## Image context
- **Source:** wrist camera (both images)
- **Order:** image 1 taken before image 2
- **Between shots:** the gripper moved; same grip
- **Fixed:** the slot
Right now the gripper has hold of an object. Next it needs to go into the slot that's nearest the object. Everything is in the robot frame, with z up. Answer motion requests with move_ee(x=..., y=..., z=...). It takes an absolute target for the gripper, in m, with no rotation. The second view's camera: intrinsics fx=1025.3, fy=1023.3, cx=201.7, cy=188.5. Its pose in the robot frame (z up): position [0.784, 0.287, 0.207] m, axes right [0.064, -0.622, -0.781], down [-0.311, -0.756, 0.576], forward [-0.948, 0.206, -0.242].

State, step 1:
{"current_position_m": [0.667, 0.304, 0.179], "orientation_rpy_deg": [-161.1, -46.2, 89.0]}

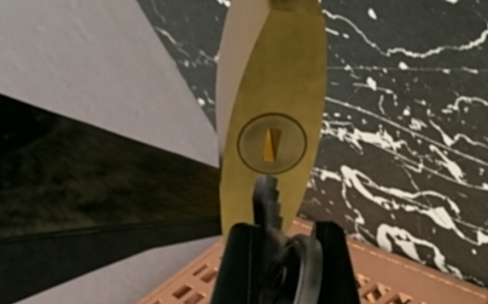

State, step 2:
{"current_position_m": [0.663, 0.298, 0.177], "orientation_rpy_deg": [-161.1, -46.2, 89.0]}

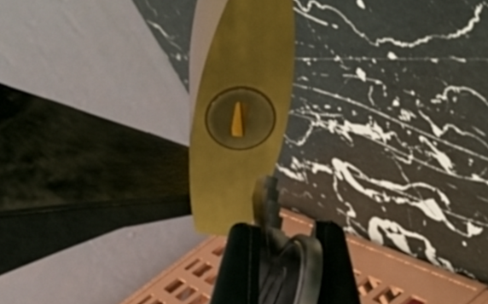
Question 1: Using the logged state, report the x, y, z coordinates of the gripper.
[0.663, 0.298, 0.177]
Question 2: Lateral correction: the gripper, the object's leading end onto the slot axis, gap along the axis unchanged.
move_ee(x=0.659, y=0.296, z=0.180)
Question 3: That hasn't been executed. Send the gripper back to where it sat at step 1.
move_ee(x=0.667, y=0.304, z=0.179)
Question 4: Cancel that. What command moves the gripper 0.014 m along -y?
move_ee(x=0.663, y=0.284, z=0.177)
